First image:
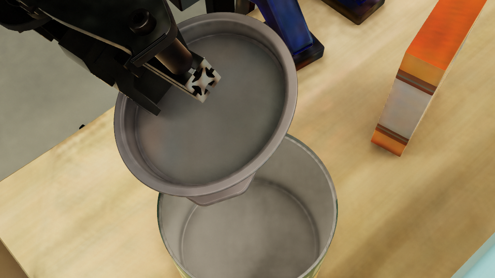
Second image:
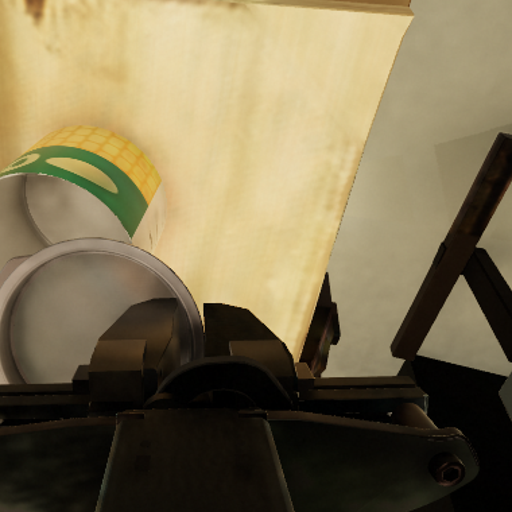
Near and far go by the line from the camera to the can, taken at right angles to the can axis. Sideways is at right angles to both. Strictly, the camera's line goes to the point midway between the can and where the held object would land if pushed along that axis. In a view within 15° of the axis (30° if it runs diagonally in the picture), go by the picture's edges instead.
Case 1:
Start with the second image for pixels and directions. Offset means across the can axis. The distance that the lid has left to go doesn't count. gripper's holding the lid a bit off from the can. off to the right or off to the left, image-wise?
to the right

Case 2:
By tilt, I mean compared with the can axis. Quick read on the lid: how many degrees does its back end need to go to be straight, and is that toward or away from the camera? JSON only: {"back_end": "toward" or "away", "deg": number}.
{"back_end": "away", "deg": 20}

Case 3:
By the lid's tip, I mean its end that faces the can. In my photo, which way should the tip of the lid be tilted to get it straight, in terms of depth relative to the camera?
Toward the camera

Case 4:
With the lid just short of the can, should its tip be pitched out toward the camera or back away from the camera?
Out toward the camera
